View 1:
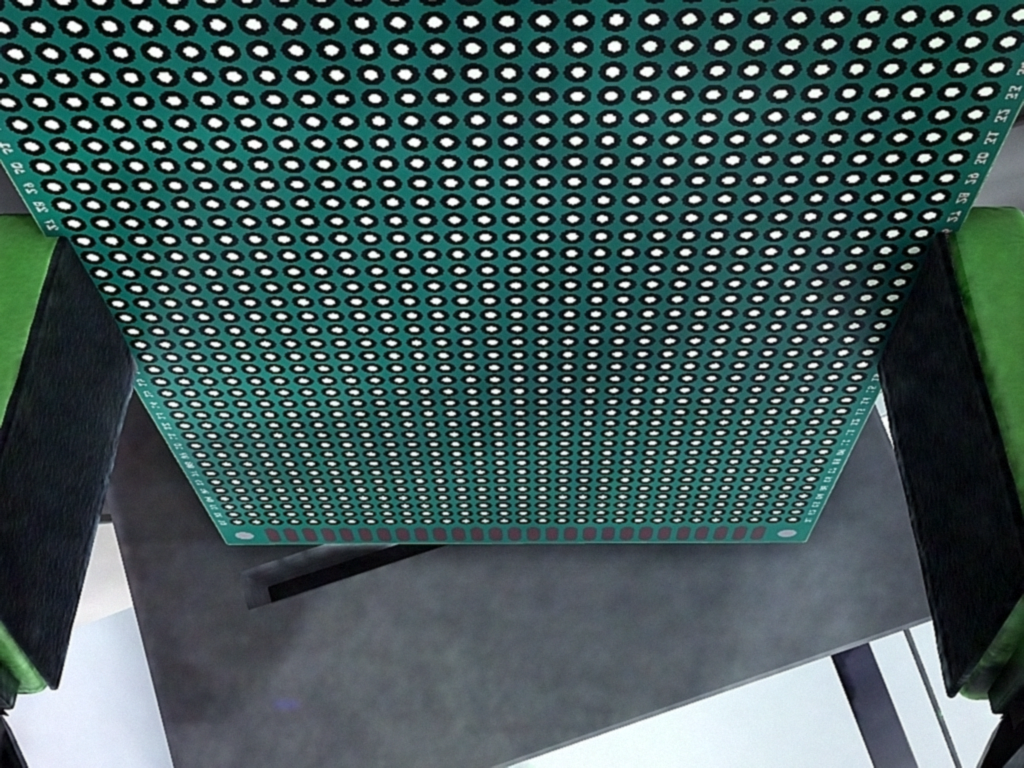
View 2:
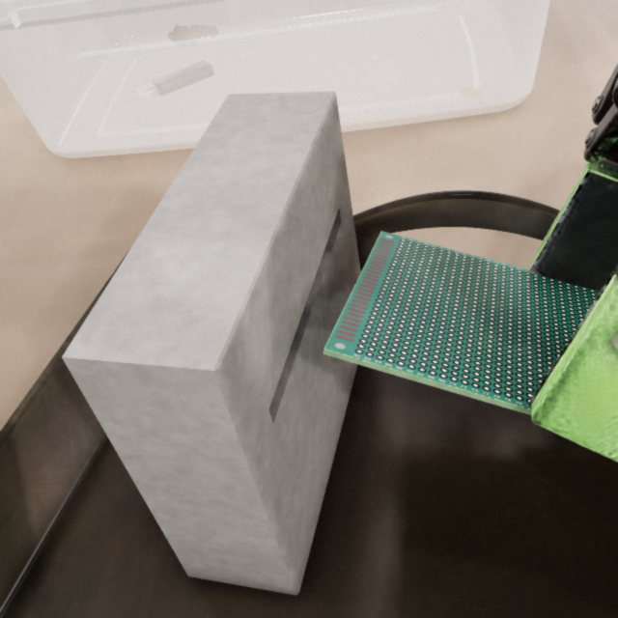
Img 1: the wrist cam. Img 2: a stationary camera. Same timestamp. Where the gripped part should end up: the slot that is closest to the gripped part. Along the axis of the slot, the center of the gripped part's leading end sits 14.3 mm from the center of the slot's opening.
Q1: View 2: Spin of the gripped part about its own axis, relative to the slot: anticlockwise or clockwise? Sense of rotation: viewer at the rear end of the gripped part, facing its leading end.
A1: Clockwise
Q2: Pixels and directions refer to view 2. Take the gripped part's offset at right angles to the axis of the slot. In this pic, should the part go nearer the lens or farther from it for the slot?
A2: Farther
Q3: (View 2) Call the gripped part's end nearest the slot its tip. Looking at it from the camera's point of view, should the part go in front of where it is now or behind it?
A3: behind
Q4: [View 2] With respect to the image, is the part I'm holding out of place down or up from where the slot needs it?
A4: up
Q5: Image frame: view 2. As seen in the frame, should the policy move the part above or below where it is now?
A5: Below
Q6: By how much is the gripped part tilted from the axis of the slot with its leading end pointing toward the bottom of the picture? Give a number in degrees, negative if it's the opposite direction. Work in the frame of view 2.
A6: -13
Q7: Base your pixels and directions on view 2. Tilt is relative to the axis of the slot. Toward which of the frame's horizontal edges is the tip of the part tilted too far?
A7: Toward the top edge
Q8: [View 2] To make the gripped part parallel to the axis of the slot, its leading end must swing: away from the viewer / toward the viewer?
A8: Away
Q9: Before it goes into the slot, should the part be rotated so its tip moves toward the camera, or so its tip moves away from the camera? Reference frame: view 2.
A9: It should be rotated so its tip moves away from the camera.
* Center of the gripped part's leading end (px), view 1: (515,538)
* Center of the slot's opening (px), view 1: (513,503)
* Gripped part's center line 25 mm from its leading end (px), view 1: (511,459)
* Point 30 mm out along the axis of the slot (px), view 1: (512,465)
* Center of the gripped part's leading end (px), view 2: (356,282)
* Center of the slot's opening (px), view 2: (310,302)
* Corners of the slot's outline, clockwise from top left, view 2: (339,207), (341,221), (273,424), (268,409)
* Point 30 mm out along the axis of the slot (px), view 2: (412,307)
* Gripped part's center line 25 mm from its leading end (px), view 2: (443,306)
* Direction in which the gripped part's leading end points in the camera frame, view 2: [-0.95, -0.27, 0.14]
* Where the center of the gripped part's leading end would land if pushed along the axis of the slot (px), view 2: (308,279)
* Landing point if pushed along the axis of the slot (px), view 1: (515,551)
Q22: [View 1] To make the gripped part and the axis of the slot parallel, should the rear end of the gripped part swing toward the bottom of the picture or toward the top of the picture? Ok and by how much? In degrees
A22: Down, 15 degrees
